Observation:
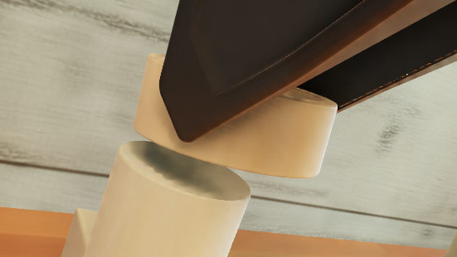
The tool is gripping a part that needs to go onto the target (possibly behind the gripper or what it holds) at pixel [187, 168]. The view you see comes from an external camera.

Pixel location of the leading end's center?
(227, 148)
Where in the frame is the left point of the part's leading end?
(133, 124)
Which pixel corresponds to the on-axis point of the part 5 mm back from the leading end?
(233, 126)
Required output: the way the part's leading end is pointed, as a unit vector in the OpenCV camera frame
[-0.26, 0.94, 0.23]
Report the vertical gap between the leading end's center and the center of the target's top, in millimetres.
6.0 mm
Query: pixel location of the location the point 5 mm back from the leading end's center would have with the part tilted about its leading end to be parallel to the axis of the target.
(235, 127)
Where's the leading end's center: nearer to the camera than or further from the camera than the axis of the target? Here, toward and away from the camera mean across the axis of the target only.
Further
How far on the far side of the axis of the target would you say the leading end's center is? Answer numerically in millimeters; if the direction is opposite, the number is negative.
3.9
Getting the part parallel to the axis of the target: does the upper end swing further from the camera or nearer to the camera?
Nearer
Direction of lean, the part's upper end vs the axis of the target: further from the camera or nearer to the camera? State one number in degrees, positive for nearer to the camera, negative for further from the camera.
-5
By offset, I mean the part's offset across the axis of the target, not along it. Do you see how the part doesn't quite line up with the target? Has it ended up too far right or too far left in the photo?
It's ended up too far right.
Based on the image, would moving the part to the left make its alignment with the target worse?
No
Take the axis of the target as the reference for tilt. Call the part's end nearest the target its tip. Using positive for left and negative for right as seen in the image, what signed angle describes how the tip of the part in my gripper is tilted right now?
-6°
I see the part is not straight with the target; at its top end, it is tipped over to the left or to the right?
It is tipped to the left.
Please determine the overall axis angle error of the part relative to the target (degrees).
8°
